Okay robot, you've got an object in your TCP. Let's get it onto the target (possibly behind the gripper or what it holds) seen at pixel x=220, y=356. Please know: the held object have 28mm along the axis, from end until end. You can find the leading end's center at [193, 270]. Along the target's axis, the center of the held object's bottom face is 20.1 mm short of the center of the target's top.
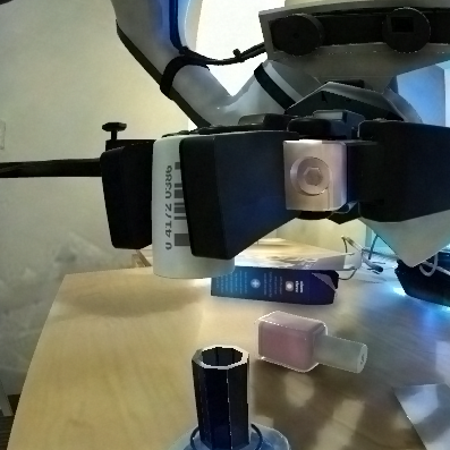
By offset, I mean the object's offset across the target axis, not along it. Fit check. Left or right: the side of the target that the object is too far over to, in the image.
Left
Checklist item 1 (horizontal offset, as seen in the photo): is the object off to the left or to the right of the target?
Left
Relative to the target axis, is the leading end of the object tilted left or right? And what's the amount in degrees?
0°
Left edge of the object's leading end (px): [153, 271]
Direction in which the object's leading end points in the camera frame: [-0.03, 0.97, 0.24]
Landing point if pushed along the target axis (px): [198, 355]
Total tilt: 1°
